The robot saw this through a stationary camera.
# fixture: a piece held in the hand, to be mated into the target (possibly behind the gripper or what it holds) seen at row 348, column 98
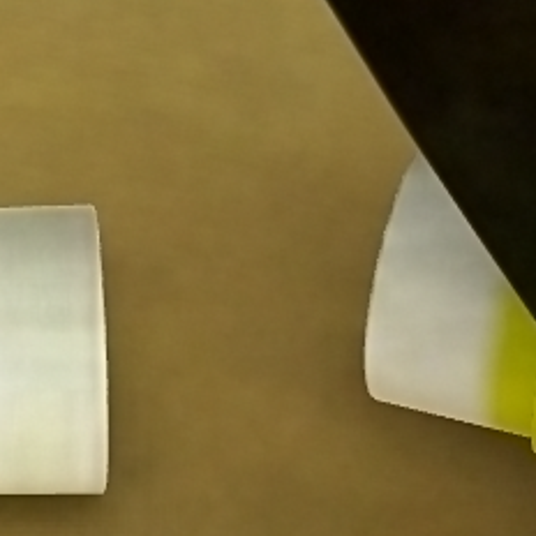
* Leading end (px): (405, 265)
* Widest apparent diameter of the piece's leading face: 275 px
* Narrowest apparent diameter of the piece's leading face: 55 px
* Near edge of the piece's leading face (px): (378, 249)
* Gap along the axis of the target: 29.0 mm
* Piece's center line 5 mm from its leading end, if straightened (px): (459, 263)
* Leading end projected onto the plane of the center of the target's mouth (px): (98, 274)
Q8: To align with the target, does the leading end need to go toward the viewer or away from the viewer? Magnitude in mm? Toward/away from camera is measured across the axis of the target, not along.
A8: Can't tell exactly from this view: somewhere between 0.0 mm and 19.0 mm away. I'd look again from closer, or from another side.
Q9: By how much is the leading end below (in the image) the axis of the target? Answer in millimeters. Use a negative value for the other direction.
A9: -7.4
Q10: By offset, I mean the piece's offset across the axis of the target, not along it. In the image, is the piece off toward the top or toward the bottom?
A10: Top
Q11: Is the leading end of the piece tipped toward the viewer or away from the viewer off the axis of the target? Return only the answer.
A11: Away
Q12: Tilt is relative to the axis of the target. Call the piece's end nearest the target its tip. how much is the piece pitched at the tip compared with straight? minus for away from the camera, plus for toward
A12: -22°
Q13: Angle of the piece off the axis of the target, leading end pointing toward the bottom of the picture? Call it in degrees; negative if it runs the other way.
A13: -14
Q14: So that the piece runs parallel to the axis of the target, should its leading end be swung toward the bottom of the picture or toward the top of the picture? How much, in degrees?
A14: 14° down
